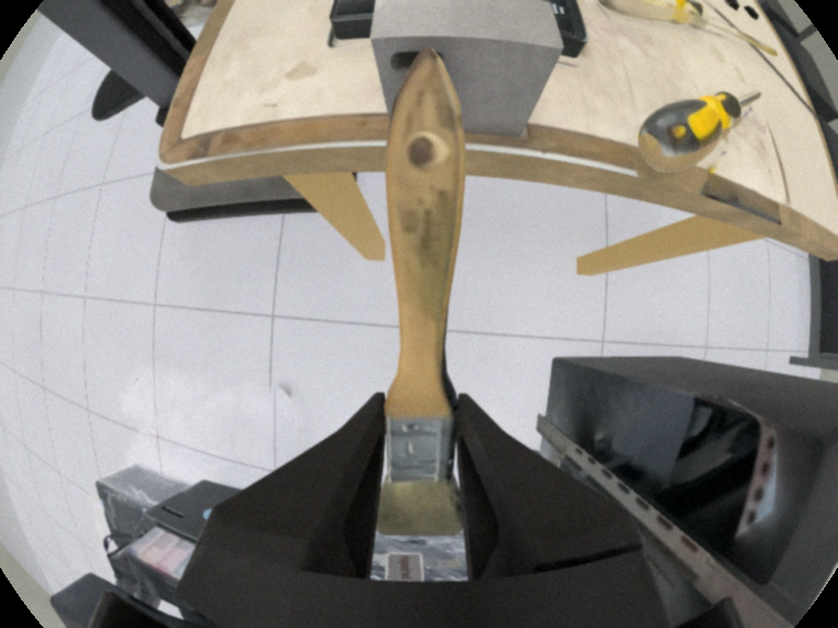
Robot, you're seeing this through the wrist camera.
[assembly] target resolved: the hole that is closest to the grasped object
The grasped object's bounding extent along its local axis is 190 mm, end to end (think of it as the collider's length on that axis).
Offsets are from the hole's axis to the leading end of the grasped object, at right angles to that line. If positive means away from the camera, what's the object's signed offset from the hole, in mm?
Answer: -8 mm
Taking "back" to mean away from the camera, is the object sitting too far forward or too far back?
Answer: too far forward
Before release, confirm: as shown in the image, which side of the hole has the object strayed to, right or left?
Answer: Right
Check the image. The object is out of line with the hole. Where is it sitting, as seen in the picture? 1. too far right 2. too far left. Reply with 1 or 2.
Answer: 1
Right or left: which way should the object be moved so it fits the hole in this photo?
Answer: left
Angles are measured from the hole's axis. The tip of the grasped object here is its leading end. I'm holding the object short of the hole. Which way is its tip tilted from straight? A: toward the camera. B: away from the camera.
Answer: A
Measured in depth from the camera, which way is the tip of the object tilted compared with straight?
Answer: Toward the camera
